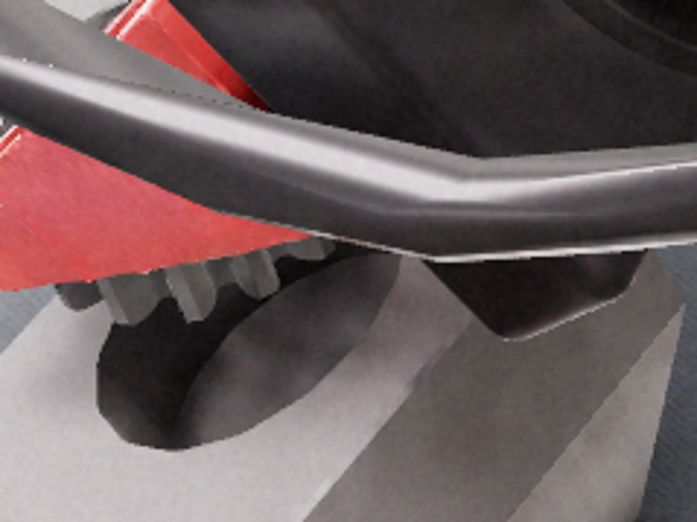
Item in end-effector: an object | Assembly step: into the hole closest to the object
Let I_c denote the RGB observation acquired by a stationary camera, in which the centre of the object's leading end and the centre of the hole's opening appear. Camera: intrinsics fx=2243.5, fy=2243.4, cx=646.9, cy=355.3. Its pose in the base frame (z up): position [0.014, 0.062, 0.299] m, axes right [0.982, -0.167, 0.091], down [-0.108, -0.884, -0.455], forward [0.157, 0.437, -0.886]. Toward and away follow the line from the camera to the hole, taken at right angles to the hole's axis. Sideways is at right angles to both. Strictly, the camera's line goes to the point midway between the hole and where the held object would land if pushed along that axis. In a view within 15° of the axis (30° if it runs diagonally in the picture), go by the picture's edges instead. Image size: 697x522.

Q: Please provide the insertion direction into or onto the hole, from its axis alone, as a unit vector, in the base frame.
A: [0.47, -0.34, -0.82]
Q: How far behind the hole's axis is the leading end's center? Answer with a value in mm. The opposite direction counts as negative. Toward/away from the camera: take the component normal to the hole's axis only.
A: 11.0
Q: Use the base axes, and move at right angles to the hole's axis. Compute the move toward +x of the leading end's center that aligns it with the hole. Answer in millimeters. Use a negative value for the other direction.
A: 0.2
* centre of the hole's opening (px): (247, 304)
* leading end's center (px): (207, 207)
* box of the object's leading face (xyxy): [39, 98, 377, 326]
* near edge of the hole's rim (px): (316, 386)
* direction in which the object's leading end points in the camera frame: [0.19, 0.72, 0.67]
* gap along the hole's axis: 7.1 mm
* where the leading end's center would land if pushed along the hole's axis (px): (240, 245)
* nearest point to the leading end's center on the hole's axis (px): (213, 265)
